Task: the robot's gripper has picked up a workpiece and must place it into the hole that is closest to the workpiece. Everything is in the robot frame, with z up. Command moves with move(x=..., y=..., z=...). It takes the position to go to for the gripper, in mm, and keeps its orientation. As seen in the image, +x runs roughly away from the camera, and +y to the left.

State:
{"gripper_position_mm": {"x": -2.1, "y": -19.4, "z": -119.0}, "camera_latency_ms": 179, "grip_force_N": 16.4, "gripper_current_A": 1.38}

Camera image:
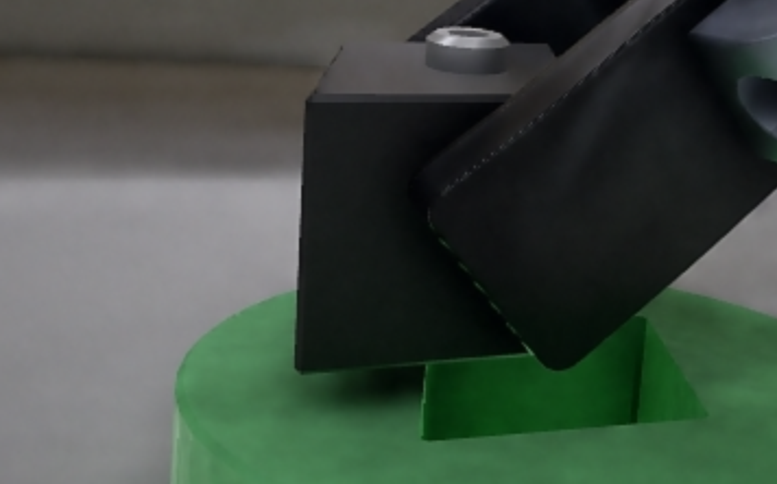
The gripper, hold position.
move(x=-2.1, y=-19.4, z=-119.0)
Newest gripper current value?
1.38 A
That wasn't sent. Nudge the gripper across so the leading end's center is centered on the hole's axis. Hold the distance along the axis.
move(x=-5.2, y=-31.6, z=-119.0)
